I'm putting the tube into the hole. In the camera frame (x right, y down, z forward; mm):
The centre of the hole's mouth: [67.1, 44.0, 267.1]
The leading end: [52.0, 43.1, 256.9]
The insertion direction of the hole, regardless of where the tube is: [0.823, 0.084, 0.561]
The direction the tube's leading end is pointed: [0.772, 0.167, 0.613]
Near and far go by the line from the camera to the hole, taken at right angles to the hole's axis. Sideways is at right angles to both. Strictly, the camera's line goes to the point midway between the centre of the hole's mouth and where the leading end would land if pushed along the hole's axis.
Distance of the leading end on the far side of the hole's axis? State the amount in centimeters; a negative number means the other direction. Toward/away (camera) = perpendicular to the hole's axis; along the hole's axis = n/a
0.0
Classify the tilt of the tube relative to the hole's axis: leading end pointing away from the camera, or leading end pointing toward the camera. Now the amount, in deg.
away, 4.8 degrees
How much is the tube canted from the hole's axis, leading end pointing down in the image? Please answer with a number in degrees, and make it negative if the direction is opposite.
+4.2
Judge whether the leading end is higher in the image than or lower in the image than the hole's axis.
lower
